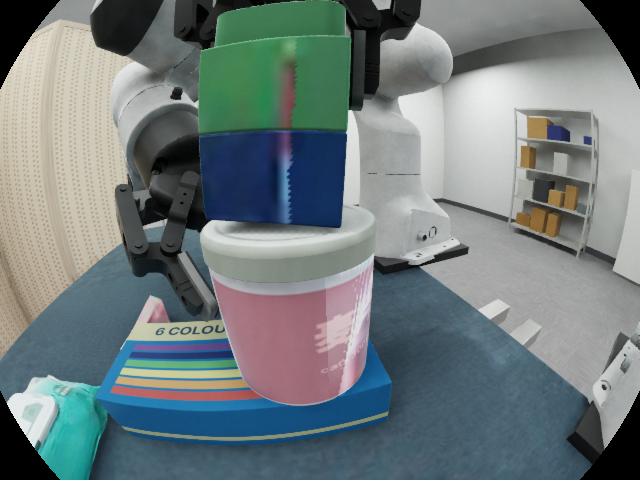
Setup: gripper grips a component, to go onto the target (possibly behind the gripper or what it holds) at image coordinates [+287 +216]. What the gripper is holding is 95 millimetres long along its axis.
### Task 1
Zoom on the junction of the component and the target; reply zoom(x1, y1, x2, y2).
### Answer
zoom(130, 0, 510, 380)
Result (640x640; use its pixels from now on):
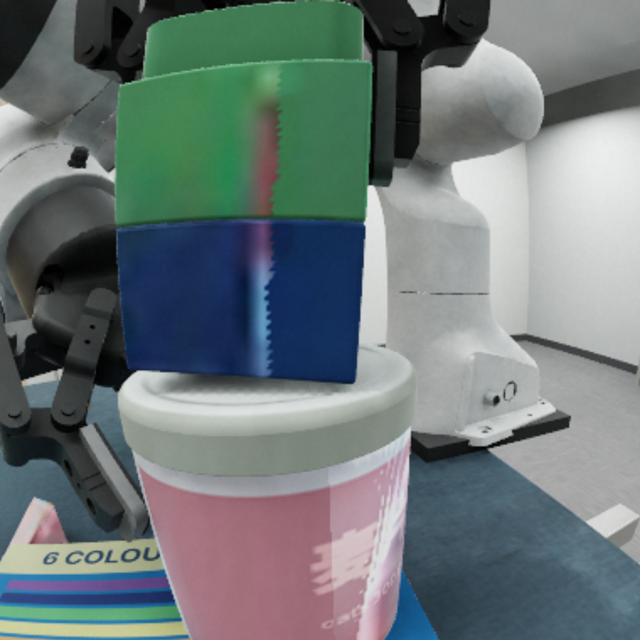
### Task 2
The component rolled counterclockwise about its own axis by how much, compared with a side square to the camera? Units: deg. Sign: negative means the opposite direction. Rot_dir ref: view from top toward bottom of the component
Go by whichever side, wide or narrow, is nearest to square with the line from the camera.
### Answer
-14
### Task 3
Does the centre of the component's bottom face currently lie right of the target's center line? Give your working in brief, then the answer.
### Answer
Bottom at (260, 343), target at (265, 364)
Gap along the axis ≈ 6.8 mm
Pushed straight on, it lands at (261, 364)
Its miss has a component of 3.4 px left
Scale that way ≈ 3.14 px/mm
Offset = 3.4 / 3.14 = 1.1 mm
=> No
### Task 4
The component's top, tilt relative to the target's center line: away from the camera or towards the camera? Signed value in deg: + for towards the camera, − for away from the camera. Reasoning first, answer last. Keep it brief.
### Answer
If it were straight, the component would be seen about 80° from end-on
It's seen about 74° from end-on
Its top leans 80 - 74 = 6° towards the camera, so its bottom points away from the camera
=> 6
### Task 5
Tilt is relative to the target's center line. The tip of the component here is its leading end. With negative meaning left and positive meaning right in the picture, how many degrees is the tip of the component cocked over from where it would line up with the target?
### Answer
-3°
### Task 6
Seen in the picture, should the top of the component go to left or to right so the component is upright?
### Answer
left
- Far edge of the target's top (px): (262, 339)
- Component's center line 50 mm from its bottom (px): (261, 181)
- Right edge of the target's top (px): (406, 354)
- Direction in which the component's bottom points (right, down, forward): [-0.04, 0.91, 0.42]
